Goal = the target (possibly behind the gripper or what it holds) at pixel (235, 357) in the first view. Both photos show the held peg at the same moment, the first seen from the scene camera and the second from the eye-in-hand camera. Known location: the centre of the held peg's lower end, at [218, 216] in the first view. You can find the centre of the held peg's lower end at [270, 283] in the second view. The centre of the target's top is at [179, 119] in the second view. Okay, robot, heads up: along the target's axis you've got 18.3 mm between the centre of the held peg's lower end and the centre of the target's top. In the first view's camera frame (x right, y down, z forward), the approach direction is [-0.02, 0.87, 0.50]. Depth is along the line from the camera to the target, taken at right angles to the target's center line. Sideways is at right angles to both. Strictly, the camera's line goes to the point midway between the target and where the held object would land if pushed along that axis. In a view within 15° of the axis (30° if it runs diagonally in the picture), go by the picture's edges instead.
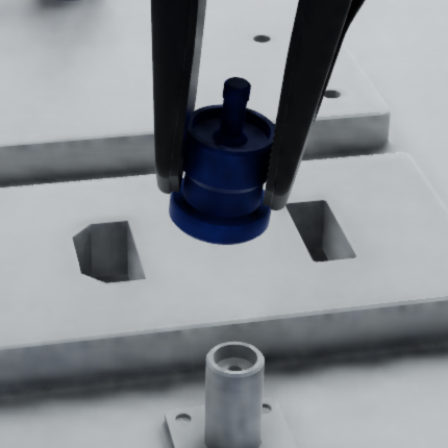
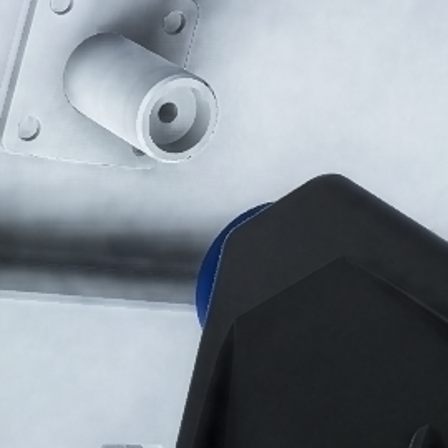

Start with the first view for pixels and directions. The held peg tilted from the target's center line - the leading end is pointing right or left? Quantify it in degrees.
6 degrees left
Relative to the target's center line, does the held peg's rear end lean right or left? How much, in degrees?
6 degrees right
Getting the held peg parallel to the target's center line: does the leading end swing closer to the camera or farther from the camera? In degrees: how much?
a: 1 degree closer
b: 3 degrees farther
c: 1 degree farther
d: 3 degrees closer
d
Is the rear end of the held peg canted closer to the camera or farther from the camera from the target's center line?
closer
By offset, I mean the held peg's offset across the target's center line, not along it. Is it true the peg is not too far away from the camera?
No
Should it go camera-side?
Yes.
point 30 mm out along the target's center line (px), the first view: [241, 172]
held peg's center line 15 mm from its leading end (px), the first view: [231, 125]
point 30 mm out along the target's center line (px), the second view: [371, 231]
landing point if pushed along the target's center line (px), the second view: [163, 211]
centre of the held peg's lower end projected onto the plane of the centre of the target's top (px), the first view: [216, 323]
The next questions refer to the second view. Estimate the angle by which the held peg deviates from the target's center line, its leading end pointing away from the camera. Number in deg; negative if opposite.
6
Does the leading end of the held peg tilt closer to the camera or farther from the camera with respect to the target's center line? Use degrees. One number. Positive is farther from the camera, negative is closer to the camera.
6
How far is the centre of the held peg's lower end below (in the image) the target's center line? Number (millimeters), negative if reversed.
7.7
